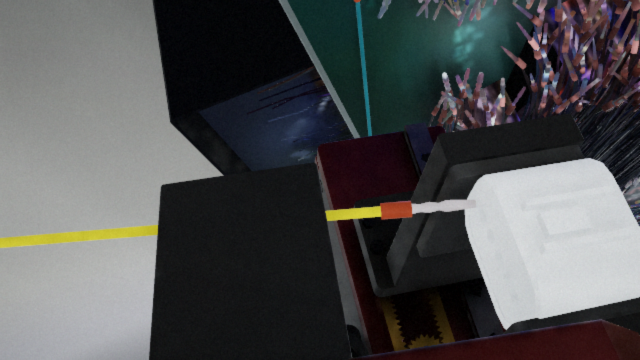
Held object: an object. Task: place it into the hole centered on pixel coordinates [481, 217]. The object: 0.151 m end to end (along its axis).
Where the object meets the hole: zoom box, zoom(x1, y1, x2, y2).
zoom(320, 110, 520, 310)
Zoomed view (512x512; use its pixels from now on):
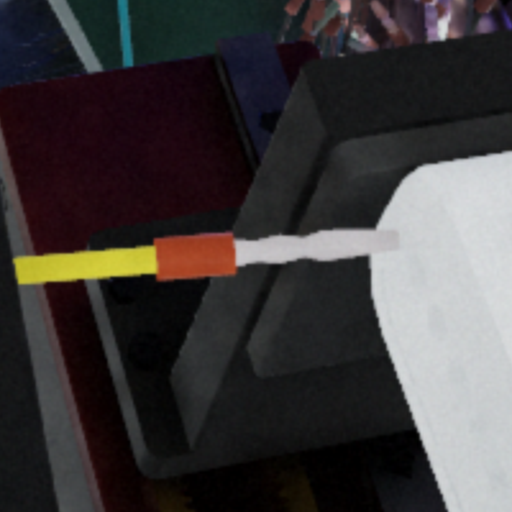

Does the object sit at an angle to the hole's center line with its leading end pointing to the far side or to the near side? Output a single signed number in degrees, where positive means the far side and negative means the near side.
-12

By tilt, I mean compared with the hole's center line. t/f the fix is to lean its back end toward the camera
true

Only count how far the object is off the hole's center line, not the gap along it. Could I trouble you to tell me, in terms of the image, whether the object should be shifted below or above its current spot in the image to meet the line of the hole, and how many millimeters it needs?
Below, 3 mm

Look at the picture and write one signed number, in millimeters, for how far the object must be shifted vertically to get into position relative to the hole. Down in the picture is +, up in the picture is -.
+3 mm

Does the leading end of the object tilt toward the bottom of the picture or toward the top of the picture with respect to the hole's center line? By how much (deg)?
down, 5°

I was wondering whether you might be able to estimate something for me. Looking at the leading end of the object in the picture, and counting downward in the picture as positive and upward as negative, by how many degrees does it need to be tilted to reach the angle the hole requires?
-5°

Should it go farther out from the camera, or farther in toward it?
Farther out from the camera, 2 mm.

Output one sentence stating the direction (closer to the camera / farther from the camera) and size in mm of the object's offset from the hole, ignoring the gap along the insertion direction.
The object is 2 mm closer to the camera.

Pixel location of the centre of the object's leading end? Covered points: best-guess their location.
x=397, y=239

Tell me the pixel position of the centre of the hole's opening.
x=413, y=275

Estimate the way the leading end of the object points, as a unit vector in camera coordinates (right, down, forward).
[1.00, -0.08, -0.03]

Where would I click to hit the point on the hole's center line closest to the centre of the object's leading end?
x=395, y=278

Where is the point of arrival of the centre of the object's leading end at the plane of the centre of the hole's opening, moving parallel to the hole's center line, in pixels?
x=416, y=236
